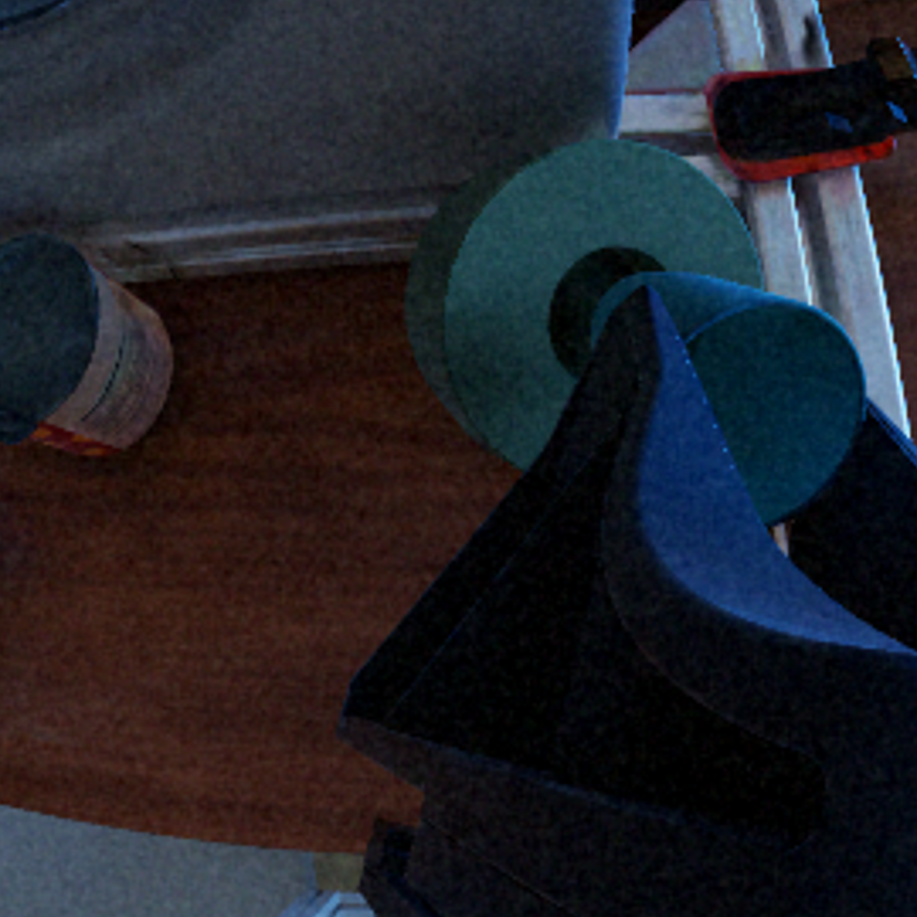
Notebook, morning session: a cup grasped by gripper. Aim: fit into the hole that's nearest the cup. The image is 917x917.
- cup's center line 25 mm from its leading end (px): [690, 364]
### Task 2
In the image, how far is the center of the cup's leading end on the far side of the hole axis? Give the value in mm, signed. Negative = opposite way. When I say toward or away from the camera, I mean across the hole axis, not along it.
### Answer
1
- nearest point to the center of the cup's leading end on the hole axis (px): [644, 326]
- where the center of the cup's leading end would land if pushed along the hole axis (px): [618, 320]
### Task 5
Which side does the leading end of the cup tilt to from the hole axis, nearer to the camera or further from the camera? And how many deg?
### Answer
5 degrees further
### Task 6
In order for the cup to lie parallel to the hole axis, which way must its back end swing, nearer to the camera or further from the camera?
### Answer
further
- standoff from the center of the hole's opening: 14 mm
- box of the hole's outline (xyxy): [548, 246, 681, 390]
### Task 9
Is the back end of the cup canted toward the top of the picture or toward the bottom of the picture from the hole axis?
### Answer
down
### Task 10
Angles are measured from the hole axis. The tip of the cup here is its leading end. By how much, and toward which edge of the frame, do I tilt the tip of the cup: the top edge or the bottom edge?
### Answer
10° toward the bottom edge
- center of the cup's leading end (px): [646, 327]
